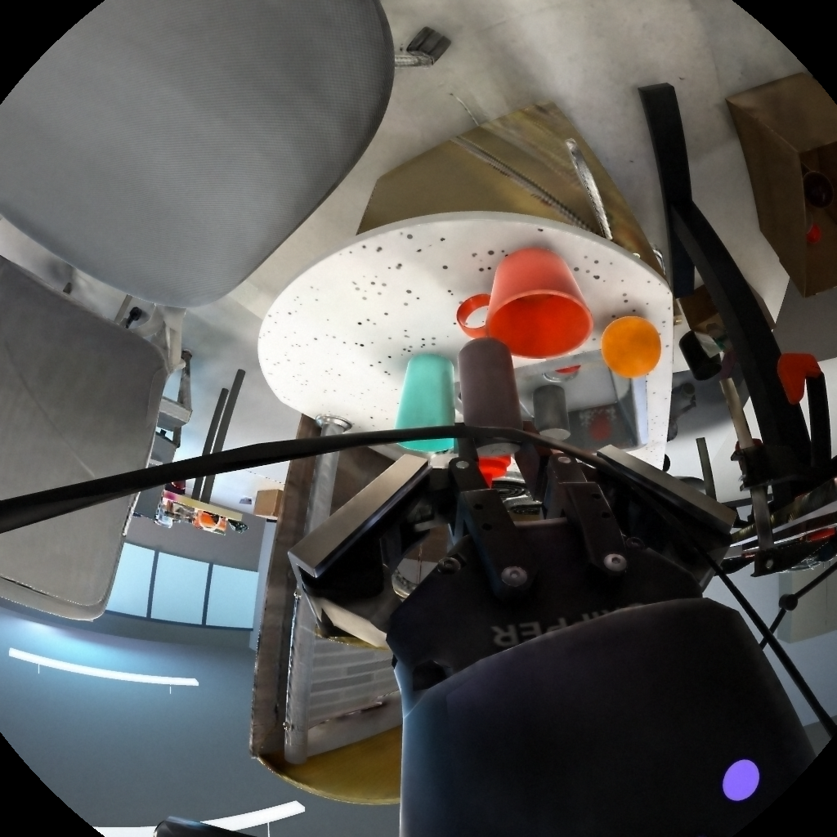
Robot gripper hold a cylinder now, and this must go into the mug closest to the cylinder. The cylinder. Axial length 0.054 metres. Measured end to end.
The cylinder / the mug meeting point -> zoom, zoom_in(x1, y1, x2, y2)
zoom_in(310, 220, 640, 550)
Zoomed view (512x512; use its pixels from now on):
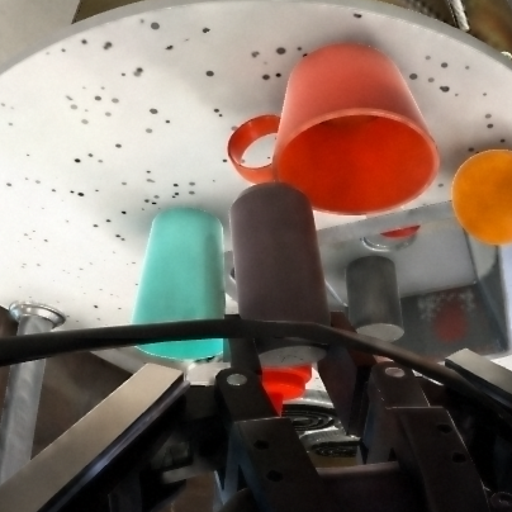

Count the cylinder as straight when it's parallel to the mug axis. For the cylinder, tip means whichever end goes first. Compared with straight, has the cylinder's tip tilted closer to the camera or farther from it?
Closer to the camera.

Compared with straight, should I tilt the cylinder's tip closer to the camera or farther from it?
Farther from the camera.

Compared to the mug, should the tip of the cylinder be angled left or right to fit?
Right.

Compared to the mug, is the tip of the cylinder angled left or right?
Left.
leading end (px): (268, 201)
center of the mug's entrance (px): (356, 169)
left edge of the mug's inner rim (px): (278, 172)
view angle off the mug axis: 51°
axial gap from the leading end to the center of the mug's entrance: 11.9 mm
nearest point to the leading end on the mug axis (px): (359, 197)
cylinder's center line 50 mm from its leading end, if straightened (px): (267, 342)
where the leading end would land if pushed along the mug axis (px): (268, 173)
